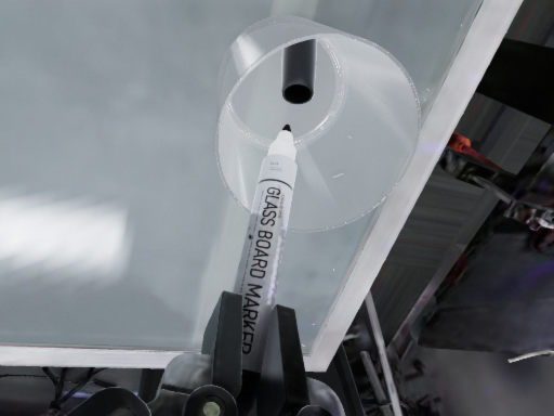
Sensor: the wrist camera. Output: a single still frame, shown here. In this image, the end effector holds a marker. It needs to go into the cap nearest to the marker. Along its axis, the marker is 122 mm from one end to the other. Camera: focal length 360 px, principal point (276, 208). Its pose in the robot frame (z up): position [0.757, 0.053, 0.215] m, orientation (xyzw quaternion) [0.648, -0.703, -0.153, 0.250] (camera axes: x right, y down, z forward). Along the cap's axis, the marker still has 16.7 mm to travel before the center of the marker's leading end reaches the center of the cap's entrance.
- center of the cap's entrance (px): (297, 94)
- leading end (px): (287, 124)
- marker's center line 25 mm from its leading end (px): (279, 166)
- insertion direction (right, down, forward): [0.06, -0.92, 0.39]
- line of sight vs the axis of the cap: 49°
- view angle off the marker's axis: 48°
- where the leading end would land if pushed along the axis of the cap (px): (289, 97)
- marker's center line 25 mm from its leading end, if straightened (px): (285, 170)

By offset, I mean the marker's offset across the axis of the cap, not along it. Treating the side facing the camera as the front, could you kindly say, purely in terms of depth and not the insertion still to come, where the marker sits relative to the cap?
Behind it

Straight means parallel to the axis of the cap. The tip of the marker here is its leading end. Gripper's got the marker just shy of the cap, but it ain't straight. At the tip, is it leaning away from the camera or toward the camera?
Away

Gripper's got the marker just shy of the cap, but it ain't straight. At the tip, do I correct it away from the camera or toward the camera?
Toward

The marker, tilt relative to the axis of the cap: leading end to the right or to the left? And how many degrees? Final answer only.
right, 6°

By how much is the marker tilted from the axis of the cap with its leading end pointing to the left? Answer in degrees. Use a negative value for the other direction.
-6

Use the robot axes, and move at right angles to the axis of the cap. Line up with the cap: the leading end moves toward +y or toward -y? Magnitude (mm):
-y, 3.9 mm

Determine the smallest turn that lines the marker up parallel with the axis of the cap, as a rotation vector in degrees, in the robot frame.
[5, -6, 5]

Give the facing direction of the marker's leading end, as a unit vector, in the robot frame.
[0.44, -0.31, -0.84]
